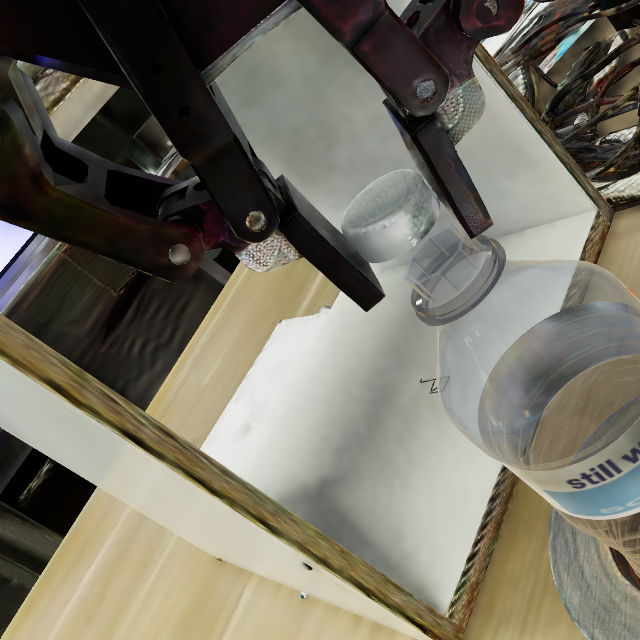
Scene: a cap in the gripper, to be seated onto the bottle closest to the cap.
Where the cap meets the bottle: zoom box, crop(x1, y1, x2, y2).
crop(360, 150, 520, 310)
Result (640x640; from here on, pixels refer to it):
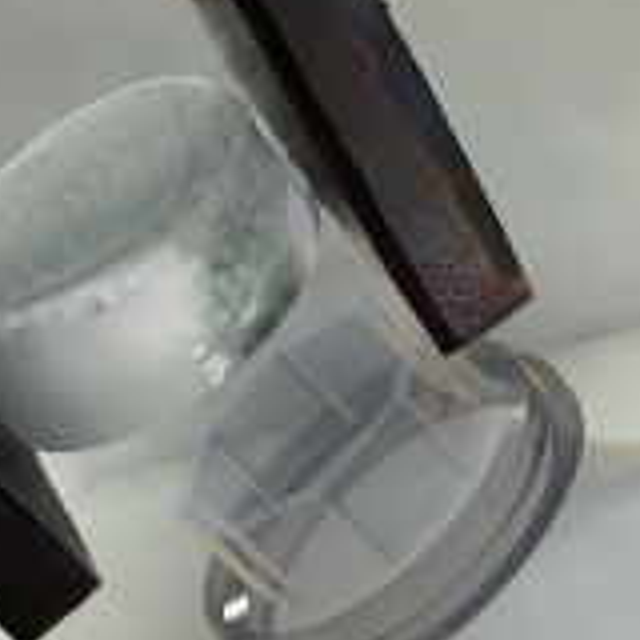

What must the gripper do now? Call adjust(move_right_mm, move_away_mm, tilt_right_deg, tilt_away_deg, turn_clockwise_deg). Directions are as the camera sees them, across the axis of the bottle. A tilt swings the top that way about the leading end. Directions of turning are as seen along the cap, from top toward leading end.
adjust(2.0, -9.2, -6, 4, 0)

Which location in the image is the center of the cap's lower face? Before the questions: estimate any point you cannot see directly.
[157, 315]

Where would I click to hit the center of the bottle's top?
[297, 414]

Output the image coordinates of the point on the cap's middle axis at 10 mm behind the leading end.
[74, 211]

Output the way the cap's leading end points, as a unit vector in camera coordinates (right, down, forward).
[0.61, 0.64, 0.47]

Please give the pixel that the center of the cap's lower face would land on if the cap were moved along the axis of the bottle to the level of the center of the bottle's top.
[235, 393]

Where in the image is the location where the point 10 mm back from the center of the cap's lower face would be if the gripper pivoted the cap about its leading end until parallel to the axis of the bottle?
[60, 218]

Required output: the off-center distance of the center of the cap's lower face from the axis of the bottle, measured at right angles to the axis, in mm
9
